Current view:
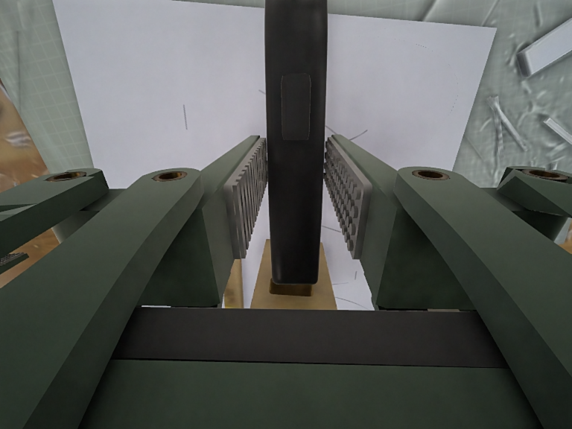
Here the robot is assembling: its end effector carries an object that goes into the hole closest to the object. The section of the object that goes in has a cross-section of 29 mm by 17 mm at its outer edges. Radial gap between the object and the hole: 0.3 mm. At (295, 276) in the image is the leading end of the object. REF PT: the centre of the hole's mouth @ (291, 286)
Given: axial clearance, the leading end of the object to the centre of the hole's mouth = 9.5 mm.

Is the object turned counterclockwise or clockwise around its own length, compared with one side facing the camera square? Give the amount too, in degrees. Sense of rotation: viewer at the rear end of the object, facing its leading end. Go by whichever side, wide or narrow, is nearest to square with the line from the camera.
counterclockwise, 1°
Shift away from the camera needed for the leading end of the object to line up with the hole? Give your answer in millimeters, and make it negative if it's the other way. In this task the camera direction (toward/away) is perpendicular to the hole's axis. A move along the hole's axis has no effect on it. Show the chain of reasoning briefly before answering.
Leading end at (295, 276), hole at (291, 286)
Gap along the axis ≈ 9.5 mm
Pushed straight in, it lands at (294, 288)
Its miss has a component of 1.5 px towards the camera
Scale that way ≈ 0.98 px/mm
Offset = 1.5 / 0.98 = 1.5 mm
So: 1.5
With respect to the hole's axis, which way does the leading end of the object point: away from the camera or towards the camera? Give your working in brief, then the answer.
Leading end at (295, 276)
50 mm back along its center line: (295, 207)
If it were straight, that would be at (300, 204)
The difference has a component of 2.5 px towards the camera
At about 0.6 px/mm, that's 2.5 / 0.6 = 4.2 mm
Its rear end leans asin(4.2 / 50) = 5° that way, so its leading end points away from the camera
So: away
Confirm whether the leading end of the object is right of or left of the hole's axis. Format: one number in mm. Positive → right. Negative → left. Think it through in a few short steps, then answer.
Leading end at (295, 276), hole at (291, 286)
Gap along the axis ≈ 9.5 mm
Pushed straight in, it lands at (294, 288)
Its miss has a component of 2.8 px right
Scale that way ≈ 1.49 px/mm
Offset = 2.8 / 1.49 = 1.9 mm
So: 1.9
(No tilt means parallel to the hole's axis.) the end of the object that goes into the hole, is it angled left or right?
right
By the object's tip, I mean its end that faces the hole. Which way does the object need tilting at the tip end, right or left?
Left
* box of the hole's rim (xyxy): [268, 276, 314, 296]
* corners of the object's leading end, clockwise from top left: (274, 268), (315, 268), (317, 285), (272, 285)
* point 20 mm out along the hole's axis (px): (293, 261)
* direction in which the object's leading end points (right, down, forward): [0.02, 0.89, 0.45]
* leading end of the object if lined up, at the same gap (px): (292, 274)
